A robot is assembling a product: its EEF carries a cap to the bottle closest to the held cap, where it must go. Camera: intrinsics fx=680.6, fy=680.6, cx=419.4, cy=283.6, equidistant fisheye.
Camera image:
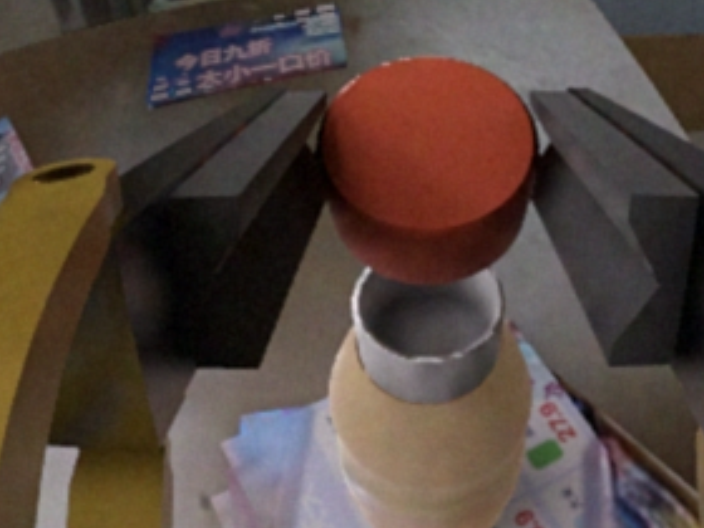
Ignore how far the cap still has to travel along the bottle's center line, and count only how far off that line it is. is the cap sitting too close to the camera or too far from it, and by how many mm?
too far from the camera, 2.5 mm
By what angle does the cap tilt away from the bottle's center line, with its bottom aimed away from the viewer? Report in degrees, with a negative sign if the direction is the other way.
15
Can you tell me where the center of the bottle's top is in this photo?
(429, 299)
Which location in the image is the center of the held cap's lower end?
(428, 193)
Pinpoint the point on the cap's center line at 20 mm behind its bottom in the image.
(427, 135)
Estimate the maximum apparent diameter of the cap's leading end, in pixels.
198 px
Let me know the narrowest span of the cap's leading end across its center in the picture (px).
170 px
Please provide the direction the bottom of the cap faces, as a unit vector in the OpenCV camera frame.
[0.02, 0.39, 0.92]
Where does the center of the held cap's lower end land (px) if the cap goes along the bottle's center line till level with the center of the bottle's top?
(429, 291)
